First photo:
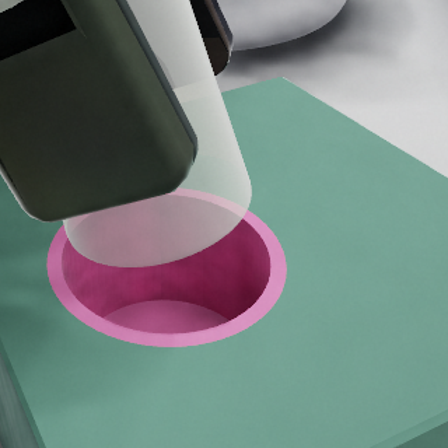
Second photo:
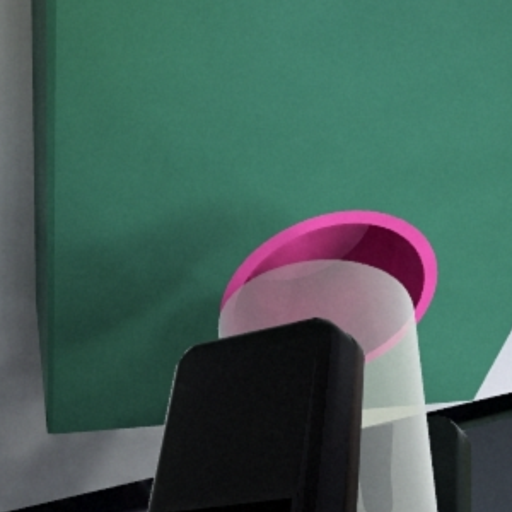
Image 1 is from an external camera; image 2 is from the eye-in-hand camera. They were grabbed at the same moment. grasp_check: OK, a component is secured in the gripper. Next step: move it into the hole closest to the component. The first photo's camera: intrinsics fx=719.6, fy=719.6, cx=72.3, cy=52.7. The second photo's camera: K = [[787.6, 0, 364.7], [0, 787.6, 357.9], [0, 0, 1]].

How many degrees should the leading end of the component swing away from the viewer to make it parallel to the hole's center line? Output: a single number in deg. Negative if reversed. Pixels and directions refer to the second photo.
5.0

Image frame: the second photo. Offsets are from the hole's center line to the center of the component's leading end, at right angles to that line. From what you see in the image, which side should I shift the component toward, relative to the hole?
The right

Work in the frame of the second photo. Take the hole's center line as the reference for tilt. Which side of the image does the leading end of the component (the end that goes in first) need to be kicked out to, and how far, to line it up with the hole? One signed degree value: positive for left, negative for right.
12.1°

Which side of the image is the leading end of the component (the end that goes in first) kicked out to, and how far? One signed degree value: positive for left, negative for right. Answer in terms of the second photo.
-12.1°

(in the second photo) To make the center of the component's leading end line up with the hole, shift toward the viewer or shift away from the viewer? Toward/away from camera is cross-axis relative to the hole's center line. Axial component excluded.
Away
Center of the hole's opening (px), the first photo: (164, 255)
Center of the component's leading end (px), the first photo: (156, 204)
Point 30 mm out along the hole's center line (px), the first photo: (159, 59)
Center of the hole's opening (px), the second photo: (332, 303)
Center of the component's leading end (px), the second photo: (317, 322)
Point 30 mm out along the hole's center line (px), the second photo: (404, 470)
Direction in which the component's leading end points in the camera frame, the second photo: [-0.13, -0.83, 0.54]
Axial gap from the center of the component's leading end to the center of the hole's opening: 5.3 mm
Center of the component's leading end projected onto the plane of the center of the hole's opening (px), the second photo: (306, 296)
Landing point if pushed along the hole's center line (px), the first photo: (157, 235)
